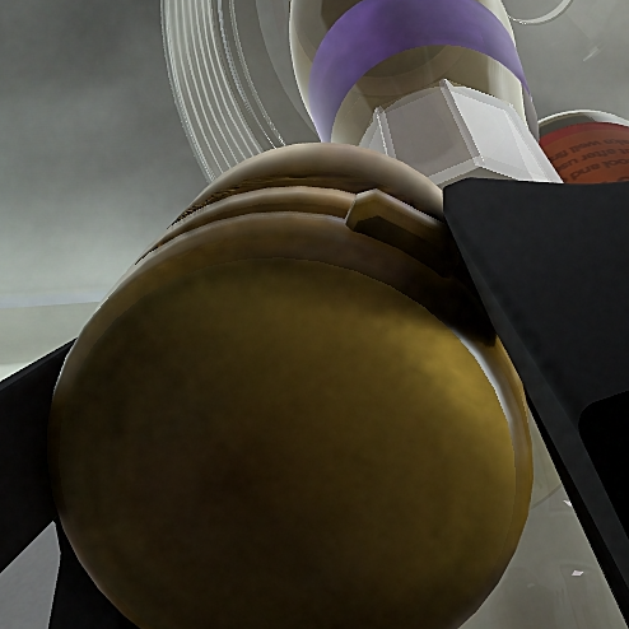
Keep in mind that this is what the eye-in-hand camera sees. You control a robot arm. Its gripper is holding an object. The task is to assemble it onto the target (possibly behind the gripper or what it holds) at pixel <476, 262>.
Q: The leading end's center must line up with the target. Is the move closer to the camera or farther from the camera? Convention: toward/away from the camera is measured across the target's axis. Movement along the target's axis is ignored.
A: farther

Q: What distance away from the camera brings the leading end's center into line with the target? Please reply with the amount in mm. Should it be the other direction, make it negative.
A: 9.3

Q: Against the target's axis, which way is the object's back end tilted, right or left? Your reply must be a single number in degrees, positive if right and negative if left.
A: -4

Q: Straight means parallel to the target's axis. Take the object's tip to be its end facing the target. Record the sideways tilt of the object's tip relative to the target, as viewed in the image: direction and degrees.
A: Right, 4°

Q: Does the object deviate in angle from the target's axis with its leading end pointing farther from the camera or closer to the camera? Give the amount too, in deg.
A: farther, 12°

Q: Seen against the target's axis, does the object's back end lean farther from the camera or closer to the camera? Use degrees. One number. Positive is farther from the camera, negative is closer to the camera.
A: -12
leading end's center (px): (324, 302)
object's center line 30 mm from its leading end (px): (288, 454)
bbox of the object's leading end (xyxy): [162, 141, 490, 452]
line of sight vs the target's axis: 31°
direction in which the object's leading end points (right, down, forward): [0.09, -0.20, 0.98]
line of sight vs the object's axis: 21°
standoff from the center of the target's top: 17.7 mm
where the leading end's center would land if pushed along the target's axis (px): (321, 225)
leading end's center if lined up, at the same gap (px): (505, 344)
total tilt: 13°
